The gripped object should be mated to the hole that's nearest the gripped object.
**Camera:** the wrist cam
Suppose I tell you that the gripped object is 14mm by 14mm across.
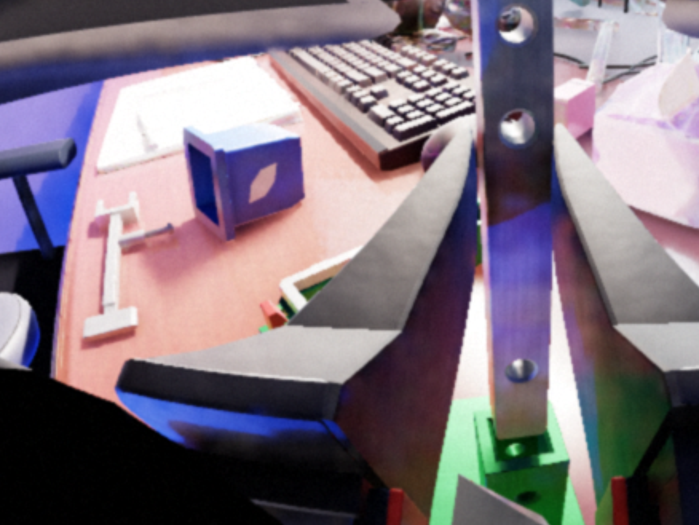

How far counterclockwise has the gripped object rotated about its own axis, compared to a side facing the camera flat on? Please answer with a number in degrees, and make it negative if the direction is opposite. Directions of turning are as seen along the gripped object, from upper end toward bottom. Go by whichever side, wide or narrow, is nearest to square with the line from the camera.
9
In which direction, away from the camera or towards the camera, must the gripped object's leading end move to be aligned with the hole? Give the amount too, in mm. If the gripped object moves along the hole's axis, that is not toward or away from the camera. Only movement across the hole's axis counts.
away, 0.2 mm
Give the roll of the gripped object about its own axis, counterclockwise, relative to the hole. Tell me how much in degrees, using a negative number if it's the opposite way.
-2
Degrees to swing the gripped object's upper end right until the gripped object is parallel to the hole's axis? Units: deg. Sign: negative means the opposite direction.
0
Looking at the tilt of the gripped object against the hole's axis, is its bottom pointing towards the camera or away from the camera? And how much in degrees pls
towards, 4°
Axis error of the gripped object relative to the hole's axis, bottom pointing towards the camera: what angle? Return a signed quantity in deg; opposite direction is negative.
4
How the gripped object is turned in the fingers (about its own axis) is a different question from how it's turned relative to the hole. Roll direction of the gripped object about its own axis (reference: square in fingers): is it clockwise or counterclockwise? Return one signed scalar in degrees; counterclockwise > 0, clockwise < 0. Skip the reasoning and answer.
10
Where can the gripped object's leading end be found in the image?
(517, 421)
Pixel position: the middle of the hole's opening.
(519, 435)
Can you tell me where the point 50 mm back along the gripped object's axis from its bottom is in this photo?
(516, 279)
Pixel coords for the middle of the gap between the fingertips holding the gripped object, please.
(516, 146)
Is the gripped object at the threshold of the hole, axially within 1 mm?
no
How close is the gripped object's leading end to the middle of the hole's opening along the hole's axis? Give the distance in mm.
7.0 mm
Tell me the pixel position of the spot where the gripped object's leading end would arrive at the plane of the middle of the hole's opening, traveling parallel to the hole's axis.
(517, 435)
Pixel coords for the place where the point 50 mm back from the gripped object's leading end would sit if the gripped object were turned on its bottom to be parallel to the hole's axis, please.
(515, 288)
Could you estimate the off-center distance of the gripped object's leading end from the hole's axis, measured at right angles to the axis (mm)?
0.6 mm
